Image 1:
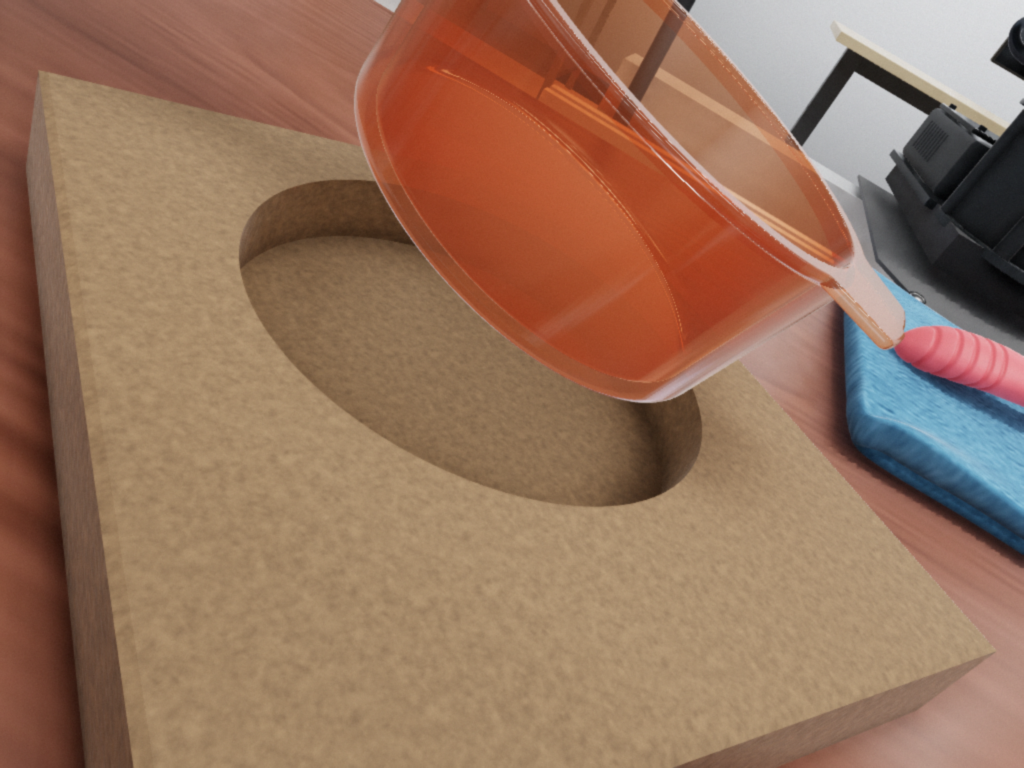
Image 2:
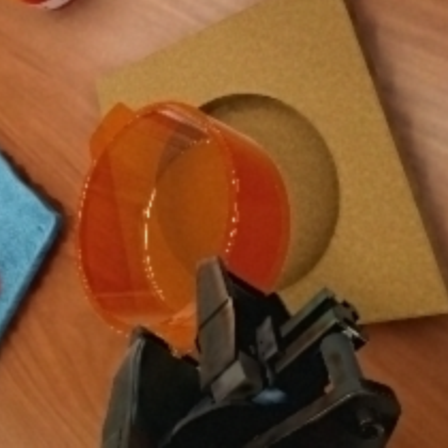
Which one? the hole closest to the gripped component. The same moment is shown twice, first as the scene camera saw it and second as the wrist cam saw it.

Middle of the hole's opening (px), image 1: [490, 317]
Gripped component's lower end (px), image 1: [537, 224]
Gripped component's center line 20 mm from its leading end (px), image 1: [613, 148]
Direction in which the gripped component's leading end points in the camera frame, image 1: [-0.64, 0.55, 0.54]
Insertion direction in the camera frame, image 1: [-0.43, 0.73, 0.53]
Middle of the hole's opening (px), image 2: [237, 191]
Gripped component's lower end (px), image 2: [209, 226]
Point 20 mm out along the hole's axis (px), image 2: [215, 190]
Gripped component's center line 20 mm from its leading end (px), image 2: [176, 219]
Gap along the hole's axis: 13.1 mm
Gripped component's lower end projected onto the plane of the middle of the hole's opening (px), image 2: [223, 225]
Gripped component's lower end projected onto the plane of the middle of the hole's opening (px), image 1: [507, 281]
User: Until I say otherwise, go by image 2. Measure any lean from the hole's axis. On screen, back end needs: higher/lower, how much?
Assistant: Lower, 10°
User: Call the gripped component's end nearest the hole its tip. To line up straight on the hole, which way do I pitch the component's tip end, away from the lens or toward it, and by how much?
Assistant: Away from the lens, 13°
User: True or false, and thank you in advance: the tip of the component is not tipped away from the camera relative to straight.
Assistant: True
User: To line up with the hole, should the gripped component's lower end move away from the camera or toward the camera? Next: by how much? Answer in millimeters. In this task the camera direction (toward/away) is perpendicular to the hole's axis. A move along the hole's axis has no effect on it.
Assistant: 7.0 mm toward
